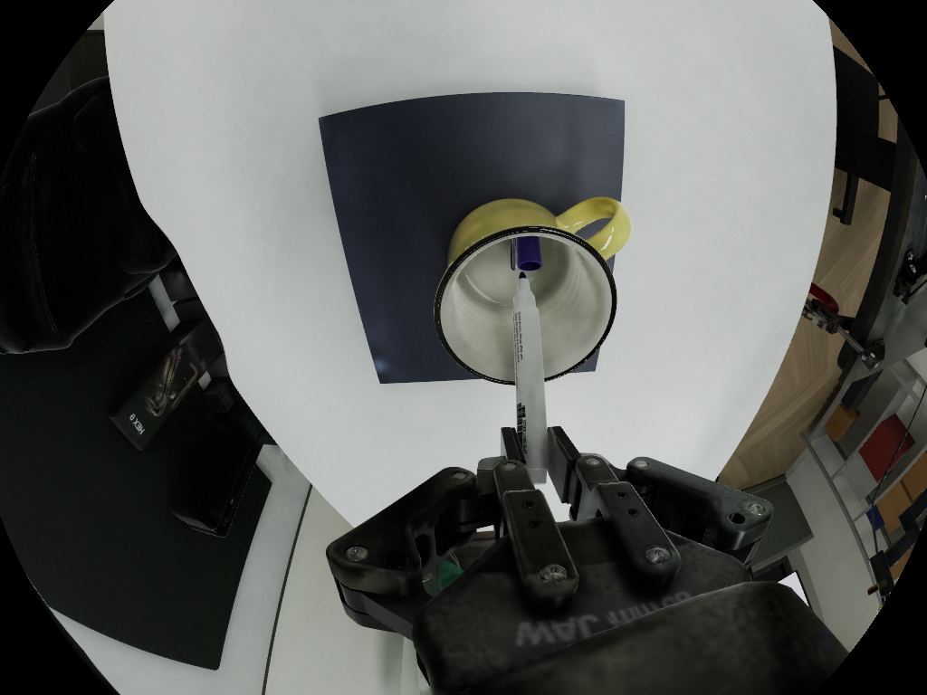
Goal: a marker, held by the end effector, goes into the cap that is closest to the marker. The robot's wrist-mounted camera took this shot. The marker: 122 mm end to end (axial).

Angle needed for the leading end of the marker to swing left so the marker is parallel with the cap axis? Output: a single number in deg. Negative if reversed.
-2

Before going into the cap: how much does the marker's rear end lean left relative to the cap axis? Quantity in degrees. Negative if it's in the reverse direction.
-2

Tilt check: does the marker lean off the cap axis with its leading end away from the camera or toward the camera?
away

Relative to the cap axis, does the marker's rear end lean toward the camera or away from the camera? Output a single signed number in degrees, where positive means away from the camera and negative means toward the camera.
-15

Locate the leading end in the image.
[522, 272]

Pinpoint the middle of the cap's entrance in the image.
[529, 266]

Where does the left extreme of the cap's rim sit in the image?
[519, 266]

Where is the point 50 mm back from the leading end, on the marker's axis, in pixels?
[527, 346]

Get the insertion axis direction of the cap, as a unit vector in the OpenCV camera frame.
[0.00, -0.98, 0.19]

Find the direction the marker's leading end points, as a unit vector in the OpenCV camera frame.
[0.03, -0.90, 0.44]

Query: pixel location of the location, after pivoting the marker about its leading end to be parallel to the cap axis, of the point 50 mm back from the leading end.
[525, 353]

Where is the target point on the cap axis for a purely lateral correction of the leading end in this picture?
[530, 273]

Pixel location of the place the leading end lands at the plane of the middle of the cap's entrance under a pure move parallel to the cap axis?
[521, 264]

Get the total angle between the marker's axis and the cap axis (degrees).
15°
